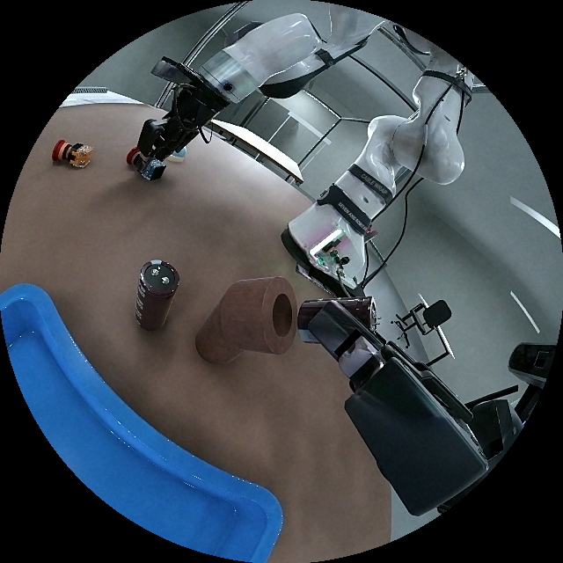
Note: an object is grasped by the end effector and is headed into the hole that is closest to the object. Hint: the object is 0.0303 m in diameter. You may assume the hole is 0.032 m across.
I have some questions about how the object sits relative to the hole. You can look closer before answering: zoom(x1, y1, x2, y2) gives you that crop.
zoom(230, 240, 410, 420)
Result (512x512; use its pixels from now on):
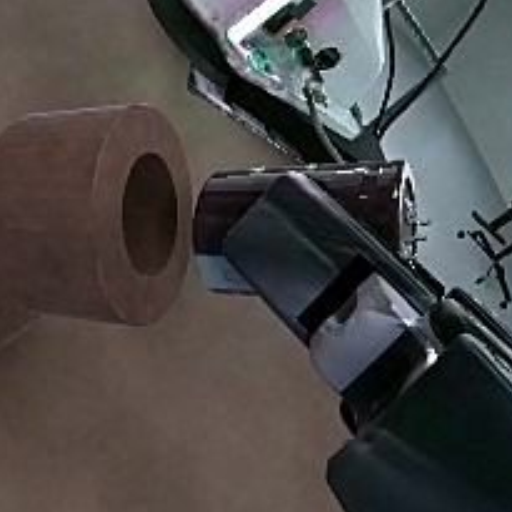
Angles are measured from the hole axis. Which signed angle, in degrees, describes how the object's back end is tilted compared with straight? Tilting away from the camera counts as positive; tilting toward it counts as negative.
-9°
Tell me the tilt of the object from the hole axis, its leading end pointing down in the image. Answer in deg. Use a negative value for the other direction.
-1
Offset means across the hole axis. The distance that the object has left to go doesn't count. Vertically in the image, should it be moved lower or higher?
Higher
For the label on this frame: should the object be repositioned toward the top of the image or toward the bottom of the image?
Top
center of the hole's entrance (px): (152, 215)
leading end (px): (221, 232)
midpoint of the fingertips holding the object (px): (287, 222)
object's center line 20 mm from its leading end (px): (299, 232)
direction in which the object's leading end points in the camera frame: [-0.82, 0.09, 0.57]
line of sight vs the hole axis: 64°
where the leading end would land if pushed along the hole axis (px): (154, 231)
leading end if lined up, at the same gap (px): (220, 214)
